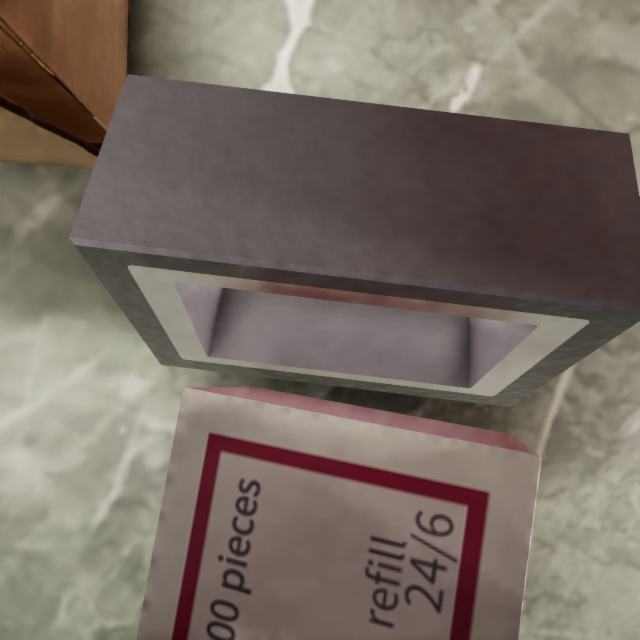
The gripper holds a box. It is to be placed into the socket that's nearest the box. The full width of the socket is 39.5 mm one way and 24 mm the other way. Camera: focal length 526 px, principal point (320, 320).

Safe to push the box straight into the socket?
Not yet. Tilt the box's rear end 4 degrees to the right and 19 degrees nearer to the camera, pivoting on its leading end. Turn it 14 degrees clockwise, as seen from its rear end. Shift the box 3.0 mm to the left and 2.0 mm nearer to the camera. Then push it straight in.
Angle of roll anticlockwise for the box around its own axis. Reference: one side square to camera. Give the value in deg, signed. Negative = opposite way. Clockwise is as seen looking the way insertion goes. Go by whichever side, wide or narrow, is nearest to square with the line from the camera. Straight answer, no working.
9
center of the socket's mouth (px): (345, 343)
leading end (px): (363, 412)
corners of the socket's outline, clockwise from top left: (173, 281), (539, 325), (470, 388), (207, 356)
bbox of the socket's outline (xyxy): [173, 281, 539, 388]
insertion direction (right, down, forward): [0.11, -0.91, 0.40]
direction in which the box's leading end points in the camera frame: [0.16, -0.98, 0.08]
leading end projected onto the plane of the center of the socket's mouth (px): (368, 351)
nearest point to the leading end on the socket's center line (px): (339, 406)
